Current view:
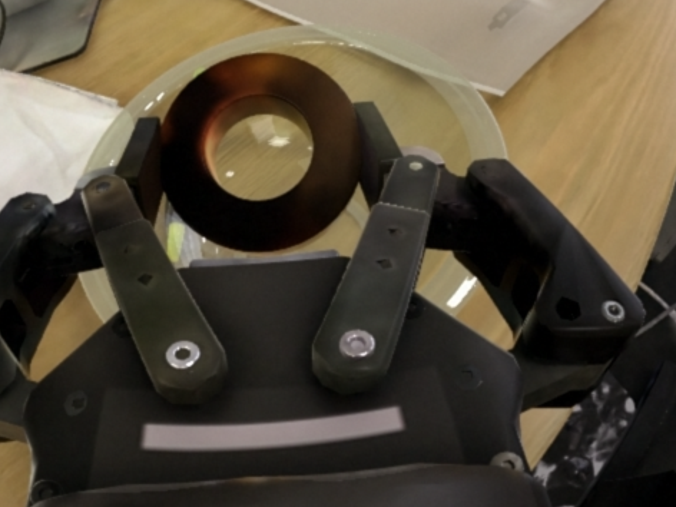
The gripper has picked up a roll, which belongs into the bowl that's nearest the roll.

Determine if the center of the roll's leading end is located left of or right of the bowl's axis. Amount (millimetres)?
5.7 mm left

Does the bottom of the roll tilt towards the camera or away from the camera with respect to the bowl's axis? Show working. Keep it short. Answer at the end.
If it were straight, the roll would be seen about 42° from end-on
It's seen about 17° from end-on
Its back end leans 42 - 17 = 25° towards the camera, so its bottom points away from the camera
Answer: Away

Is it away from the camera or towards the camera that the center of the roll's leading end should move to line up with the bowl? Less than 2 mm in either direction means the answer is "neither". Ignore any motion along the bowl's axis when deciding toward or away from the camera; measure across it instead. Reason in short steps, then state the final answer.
Bottom at [264, 161], bowl at [279, 158]
Gap along the axis ≈ 14.1 mm
Pushed straight in, it lands at [272, 185]
Its miss has a component of 23.3 px towards the camera
Scale that way ≈ 2.03 px/mm
Offset = 23.3 / 2.03 = 11.5 mm
Answer: Away
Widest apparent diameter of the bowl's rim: 394 px
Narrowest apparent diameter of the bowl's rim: 309 px
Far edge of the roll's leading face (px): [237, 80]
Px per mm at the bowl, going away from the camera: 1.9
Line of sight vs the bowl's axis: 41°
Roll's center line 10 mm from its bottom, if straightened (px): [257, 142]
